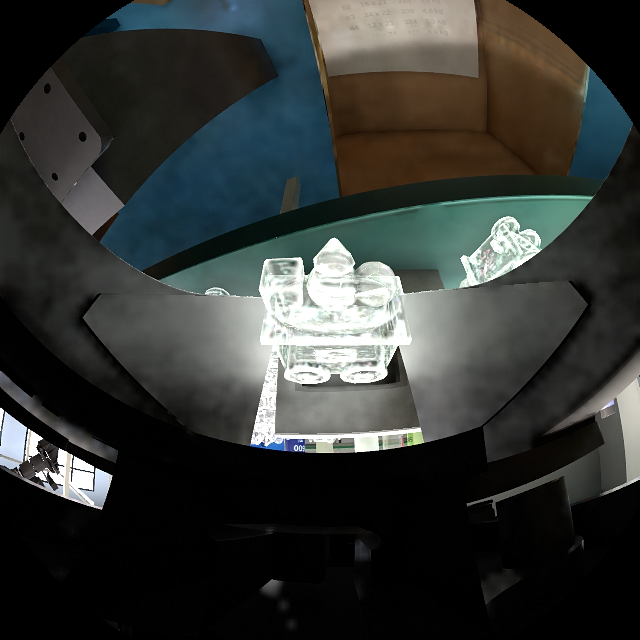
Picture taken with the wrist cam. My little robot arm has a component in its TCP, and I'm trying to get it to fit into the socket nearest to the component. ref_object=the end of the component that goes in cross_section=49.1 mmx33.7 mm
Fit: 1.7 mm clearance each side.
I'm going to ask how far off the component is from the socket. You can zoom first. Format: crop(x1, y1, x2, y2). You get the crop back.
crop(220, 180, 440, 400)
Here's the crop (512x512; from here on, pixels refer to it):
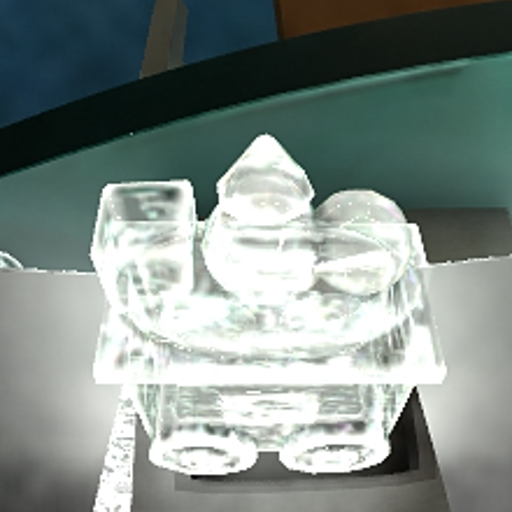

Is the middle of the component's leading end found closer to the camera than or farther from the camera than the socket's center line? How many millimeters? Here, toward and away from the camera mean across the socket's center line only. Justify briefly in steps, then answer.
Leading end at [268, 407], socket at [302, 404]
Gap along the axis ≈ 4.1 mm
Pushed straight in, it lands at [268, 413]
Its miss has a component of 9.5 px closer to the camera
Scale that way ≈ 3.92 px/mm
Offset = 9.5 / 3.92 = 2.4 mm
Final answer: closer, 2.4 mm

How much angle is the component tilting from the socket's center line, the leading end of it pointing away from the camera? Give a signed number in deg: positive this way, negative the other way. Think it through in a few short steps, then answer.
If it were straight, the component would be seen about 23° from end-on
It's seen about 24° from end-on
Its tail end leans 24 - 23 = 1° farther from the camera, so its leading end points closer to the camera
Final answer: -1

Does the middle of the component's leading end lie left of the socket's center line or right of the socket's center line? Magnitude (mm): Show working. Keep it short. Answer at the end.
Leading end at [268, 407], socket at [302, 404]
Gap along the axis ≈ 4.1 mm
Pushed straight in, it lands at [268, 413]
Its miss has a component of 33.3 px left
Scale that way ≈ 4.25 px/mm
Offset = 33.3 / 4.25 = 7.8 mm
Final answer: left, 7.8 mm

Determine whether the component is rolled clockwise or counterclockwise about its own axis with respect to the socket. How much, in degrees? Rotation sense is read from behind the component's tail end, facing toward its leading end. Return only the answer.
clockwise, 1°
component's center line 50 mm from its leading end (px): [260, 275]
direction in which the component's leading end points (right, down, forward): [0.08, 0.53, 0.85]
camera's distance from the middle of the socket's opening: 14.1 cm
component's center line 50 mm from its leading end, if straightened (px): [260, 281]
